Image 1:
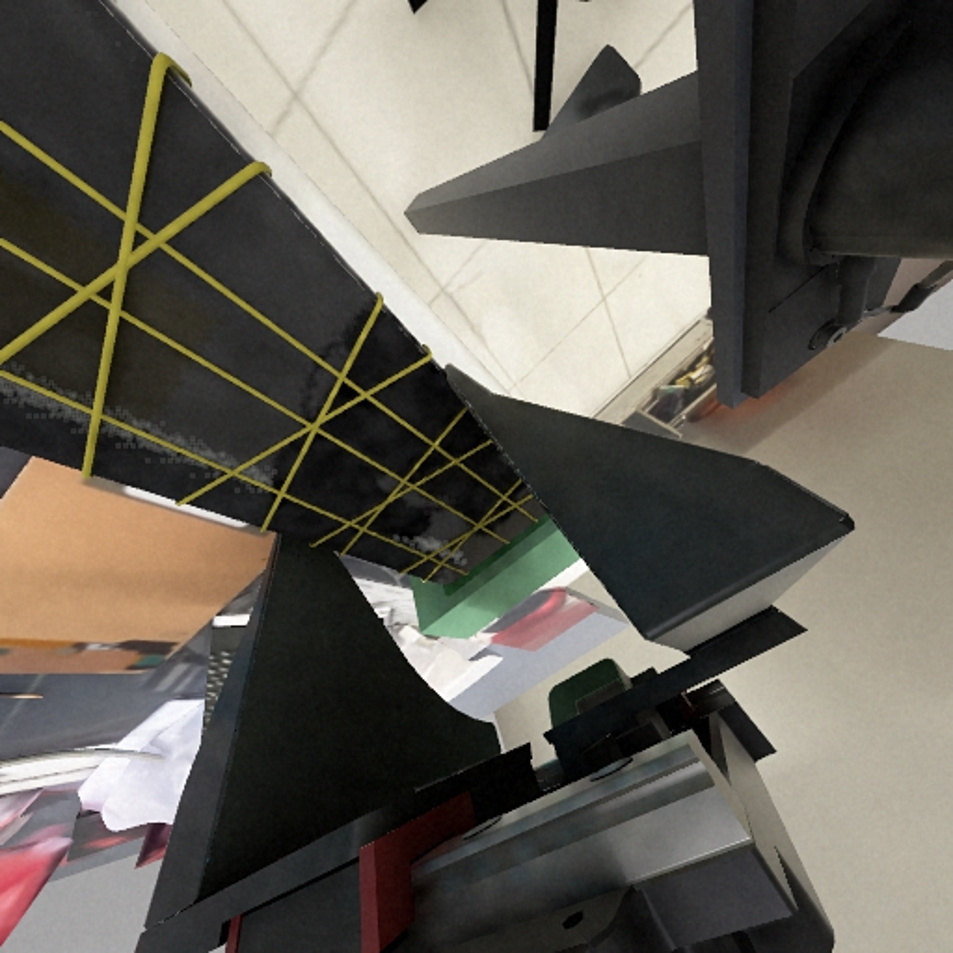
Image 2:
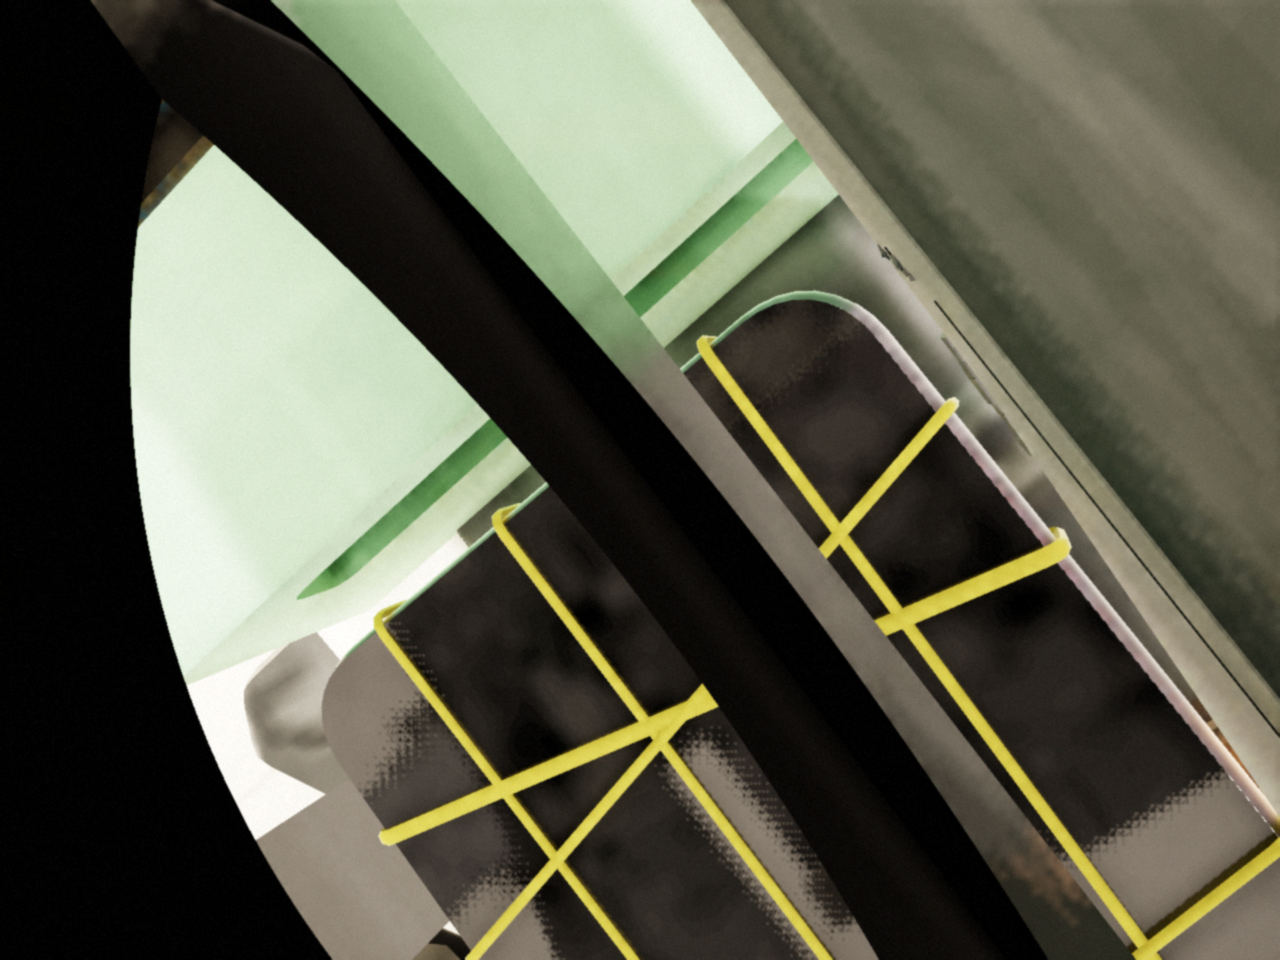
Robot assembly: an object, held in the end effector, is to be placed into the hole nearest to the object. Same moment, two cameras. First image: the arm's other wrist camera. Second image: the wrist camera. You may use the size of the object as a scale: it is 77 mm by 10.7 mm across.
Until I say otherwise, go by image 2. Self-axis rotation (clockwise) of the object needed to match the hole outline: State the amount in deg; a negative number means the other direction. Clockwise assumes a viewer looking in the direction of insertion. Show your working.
Across its leading end, its midline runs from [337, 651] to [764, 287]
Matched to the hole, that would run from [339, 650] to [763, 287]
So it's rolled about 1° clockwise
Final answer: -1

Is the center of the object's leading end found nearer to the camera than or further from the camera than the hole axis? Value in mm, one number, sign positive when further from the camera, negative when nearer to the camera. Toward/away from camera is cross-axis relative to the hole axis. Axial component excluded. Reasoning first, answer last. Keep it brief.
Image 2: leading end at [533, 484], hole at [551, 381]
Image 1: leading end at [500, 541], hole at [494, 550]
Let g be the gap along the axis, d the offset away from image 2's camera, and s the offset to the right in image 2
s ≈ -8.0 mm
In image 2 it looks 7.4 mm out along the axis: 0.97 g + 0.23 d + 0.01 s = 7.4
In image 1 it looks -5.1 mm across the axis (down is positive): -0.79 d + 0.62 s = -5.1
Solving: g = 7.7 mm, d = 0.2 mm
Final answer: +0.2

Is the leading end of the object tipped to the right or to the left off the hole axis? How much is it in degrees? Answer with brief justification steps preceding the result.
Leading end at [533, 484]
30 mm back along its center line: [709, 718]
If it were straight, that would be at [711, 716]
The difference has a component of 2.3 px to the left
At about 9.88 px/mm, that's 2.3 / 9.88 = 0.2 mm
Its rear end leans asin(0.2 / 30) = 0° that way
Final answer: 0°

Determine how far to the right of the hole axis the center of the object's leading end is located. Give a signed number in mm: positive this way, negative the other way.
-8.0
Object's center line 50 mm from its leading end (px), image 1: [435, 502]
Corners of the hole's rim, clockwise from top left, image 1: [441, 580], [545, 499], [556, 514], [446, 598]
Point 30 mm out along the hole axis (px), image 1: [461, 532]
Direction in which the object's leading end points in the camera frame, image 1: [0.57, 0.46, 0.68]
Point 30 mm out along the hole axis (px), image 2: [727, 608]
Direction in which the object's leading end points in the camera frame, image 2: [-0.60, -0.79, 0.11]
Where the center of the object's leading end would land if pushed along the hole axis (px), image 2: [490, 427]
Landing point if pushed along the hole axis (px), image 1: [507, 545]

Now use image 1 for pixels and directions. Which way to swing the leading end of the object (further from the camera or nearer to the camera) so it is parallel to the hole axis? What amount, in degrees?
0°

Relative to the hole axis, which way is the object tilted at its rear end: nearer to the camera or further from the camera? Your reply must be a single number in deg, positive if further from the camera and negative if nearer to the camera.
0
